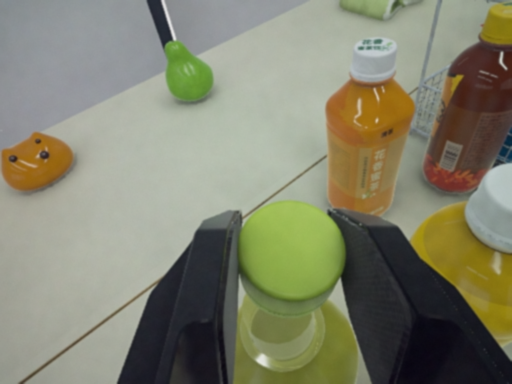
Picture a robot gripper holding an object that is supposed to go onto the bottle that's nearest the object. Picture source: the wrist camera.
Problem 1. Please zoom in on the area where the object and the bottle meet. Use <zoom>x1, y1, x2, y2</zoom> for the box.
<zoom>200, 194, 390, 384</zoom>
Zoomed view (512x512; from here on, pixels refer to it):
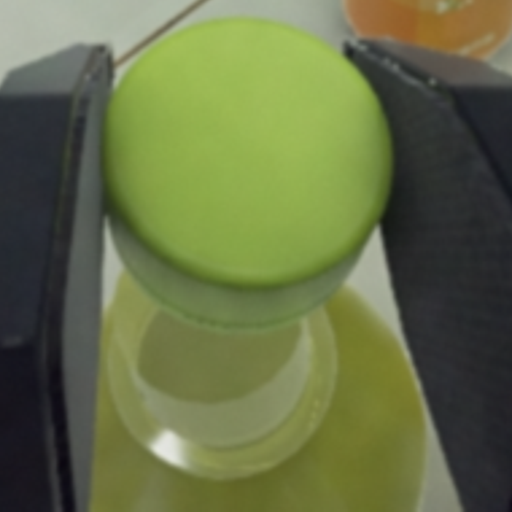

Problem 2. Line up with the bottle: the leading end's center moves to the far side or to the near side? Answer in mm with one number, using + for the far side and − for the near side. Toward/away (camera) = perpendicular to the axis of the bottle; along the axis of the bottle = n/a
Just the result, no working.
-4

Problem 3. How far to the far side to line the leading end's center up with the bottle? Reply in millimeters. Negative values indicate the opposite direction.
-4

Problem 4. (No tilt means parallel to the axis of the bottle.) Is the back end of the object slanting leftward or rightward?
It slants rightward.

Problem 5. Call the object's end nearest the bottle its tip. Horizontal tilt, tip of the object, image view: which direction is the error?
Left

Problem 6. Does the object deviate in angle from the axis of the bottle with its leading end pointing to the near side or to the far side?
far side

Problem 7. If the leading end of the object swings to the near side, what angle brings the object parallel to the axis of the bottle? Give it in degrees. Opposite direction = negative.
11

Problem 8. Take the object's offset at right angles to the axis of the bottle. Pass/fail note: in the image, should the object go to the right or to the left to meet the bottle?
To the left

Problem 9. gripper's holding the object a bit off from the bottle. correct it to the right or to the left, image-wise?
to the left

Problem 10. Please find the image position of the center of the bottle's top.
(207, 301)

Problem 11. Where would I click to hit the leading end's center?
(234, 201)

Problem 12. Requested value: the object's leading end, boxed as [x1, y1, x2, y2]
[106, 87, 363, 335]

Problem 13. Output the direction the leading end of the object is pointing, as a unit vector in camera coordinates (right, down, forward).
[0.02, 0.55, 0.84]

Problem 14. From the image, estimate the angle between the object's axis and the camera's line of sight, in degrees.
20°

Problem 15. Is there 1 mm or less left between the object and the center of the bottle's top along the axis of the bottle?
no

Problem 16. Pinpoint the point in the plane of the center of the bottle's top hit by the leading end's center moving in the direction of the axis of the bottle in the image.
(245, 263)

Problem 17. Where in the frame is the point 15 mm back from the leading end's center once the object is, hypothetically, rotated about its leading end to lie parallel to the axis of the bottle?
(221, 127)
